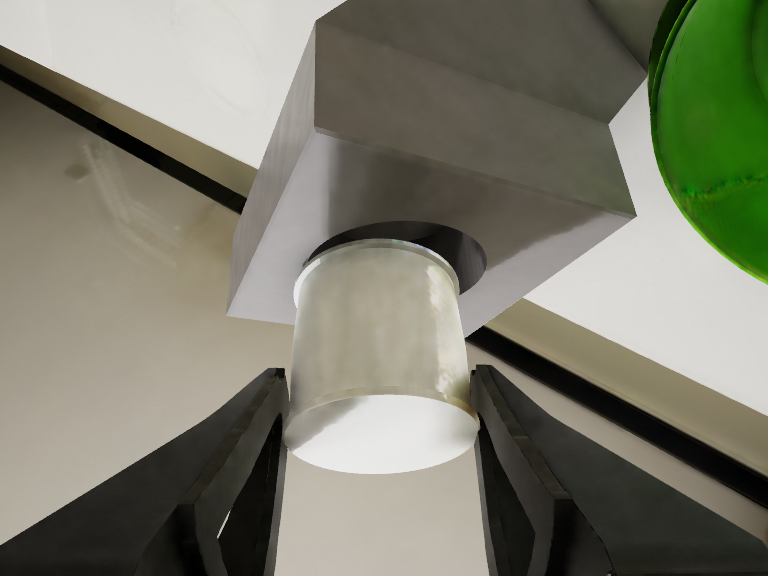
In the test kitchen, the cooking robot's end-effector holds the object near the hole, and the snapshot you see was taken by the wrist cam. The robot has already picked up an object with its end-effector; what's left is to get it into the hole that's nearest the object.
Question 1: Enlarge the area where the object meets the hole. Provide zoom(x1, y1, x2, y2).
zoom(120, 60, 520, 460)
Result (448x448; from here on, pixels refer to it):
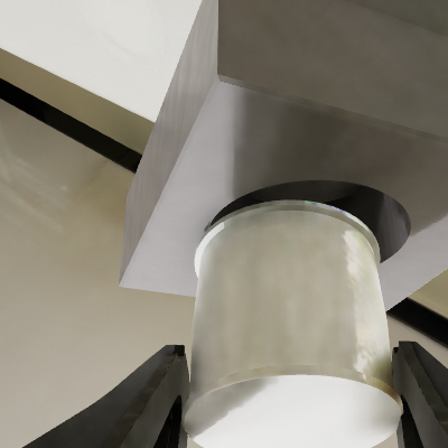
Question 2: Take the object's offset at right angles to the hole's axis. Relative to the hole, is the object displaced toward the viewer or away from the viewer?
Away from the viewer
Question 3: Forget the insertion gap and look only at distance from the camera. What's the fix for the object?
Move it toward the camera.
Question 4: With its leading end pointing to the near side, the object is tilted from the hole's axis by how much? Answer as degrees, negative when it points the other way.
-10
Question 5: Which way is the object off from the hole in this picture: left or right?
left
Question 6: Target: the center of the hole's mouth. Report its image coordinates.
(309,238)
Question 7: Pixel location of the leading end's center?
(287,261)
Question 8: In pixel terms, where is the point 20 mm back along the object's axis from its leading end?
(289,326)
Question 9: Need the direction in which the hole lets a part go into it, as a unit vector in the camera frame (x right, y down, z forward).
[-0.05, -0.88, 0.47]
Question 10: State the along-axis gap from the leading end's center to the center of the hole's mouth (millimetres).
4.4
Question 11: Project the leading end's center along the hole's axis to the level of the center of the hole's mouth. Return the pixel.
(286,246)
